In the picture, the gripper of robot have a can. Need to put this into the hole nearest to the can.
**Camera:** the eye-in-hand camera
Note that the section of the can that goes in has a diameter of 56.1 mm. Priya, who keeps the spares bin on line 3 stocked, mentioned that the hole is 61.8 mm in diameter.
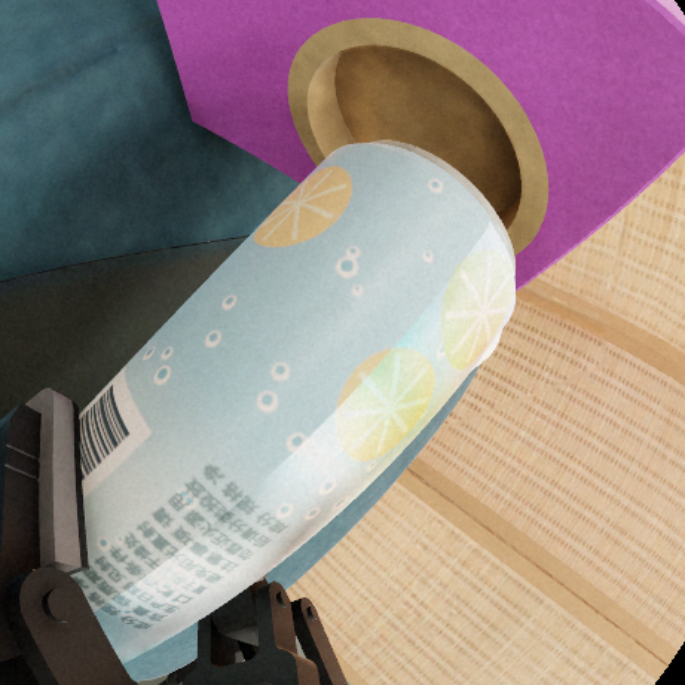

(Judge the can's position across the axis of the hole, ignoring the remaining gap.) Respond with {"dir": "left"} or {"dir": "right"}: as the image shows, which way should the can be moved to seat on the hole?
{"dir": "left"}
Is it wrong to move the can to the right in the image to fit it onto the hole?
Yes
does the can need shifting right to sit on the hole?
no
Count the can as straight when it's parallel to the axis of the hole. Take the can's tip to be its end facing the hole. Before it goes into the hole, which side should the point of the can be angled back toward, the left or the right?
It should be angled back toward the left.
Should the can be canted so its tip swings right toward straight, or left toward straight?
Left
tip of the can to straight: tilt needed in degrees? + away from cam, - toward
+8°
